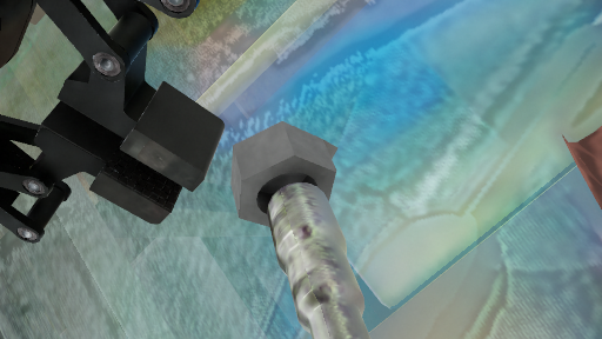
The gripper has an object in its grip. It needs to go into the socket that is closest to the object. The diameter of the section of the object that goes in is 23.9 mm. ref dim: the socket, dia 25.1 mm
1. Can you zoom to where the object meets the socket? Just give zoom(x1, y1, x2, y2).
zoom(160, 59, 440, 339)
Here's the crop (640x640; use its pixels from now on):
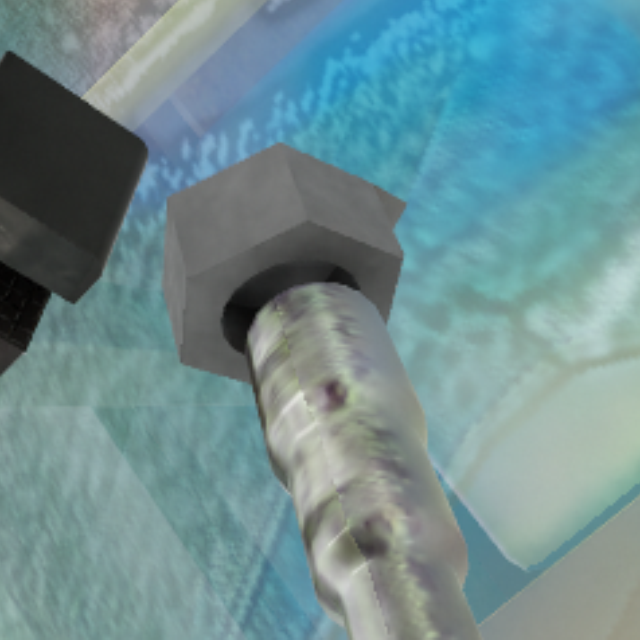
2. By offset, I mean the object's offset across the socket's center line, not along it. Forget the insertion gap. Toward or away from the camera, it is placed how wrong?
Too much toward the camera
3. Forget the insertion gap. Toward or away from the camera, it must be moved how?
Away from the camera
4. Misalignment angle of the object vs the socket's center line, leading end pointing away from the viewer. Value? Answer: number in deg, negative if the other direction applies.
18
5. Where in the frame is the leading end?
(315, 343)
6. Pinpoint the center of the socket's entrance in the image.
(292, 312)
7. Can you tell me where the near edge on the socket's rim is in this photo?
(275, 265)
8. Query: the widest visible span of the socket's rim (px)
144
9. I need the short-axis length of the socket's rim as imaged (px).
94
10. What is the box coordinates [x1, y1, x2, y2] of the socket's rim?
[221, 260, 360, 360]
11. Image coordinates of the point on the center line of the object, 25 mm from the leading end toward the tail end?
(343, 429)
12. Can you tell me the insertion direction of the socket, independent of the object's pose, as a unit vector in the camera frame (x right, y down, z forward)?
[-0.26, -0.68, 0.68]
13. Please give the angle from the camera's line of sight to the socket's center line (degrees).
49
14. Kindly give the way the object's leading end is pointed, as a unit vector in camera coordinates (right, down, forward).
[-0.17, -0.45, 0.88]
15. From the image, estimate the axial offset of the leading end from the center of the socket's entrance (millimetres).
10
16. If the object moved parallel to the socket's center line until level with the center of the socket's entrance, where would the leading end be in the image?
(300, 301)
